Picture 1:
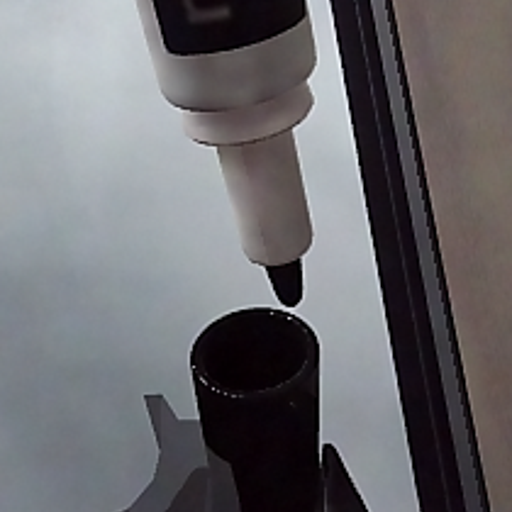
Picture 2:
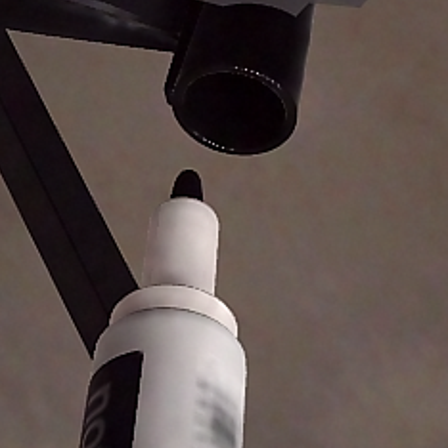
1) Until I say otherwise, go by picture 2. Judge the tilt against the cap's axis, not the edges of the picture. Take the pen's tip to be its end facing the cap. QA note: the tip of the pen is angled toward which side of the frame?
Left

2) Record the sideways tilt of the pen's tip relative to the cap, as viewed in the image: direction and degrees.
Left, 6°

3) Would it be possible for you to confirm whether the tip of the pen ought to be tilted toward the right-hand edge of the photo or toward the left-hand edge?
It ought to be tilted toward the right-hand edge.

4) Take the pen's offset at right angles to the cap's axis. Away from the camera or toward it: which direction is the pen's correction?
Toward the camera.

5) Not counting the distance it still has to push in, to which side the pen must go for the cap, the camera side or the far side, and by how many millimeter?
To the camera side, 3.5 mm.

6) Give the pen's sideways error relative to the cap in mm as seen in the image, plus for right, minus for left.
-3.0 mm

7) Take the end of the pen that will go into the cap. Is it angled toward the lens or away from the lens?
Away from the lens

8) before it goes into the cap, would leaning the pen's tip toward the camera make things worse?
no

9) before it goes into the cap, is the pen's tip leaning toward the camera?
no
